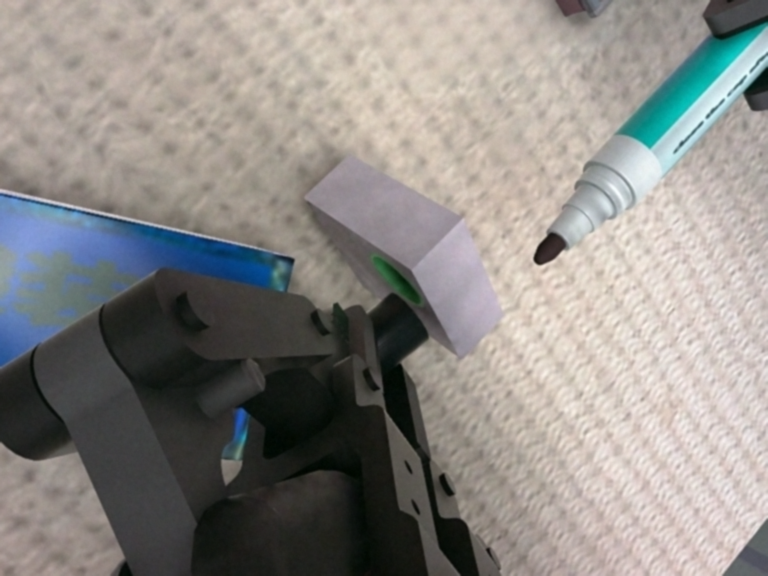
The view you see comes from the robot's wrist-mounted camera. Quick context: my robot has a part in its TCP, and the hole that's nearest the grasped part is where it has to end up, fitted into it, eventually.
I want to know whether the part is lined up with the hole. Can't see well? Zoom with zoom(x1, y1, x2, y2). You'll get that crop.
zoom(350, 210, 540, 400)
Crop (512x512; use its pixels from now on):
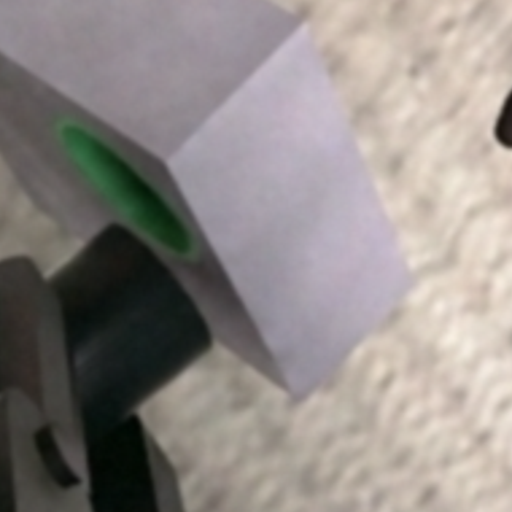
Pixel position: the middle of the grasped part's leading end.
(163, 284)
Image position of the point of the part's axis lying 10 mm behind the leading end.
(84, 347)
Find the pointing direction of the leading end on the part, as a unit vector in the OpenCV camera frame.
[0.77, -0.61, 0.18]
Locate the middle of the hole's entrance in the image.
(125, 189)
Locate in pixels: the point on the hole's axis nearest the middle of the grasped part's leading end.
(99, 216)
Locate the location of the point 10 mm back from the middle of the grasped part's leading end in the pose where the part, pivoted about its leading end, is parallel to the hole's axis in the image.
(92, 356)
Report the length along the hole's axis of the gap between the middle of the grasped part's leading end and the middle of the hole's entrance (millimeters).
3.7 mm
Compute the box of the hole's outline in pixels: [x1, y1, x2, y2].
[62, 125, 189, 253]
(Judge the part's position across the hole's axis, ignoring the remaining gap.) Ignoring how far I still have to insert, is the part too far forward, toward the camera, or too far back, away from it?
It's too far back.
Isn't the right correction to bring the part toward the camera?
Yes
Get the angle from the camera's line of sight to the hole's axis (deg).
78°
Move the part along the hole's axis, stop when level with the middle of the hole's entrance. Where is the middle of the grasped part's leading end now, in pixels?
(189, 258)
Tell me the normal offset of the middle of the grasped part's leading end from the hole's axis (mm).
9.3 mm
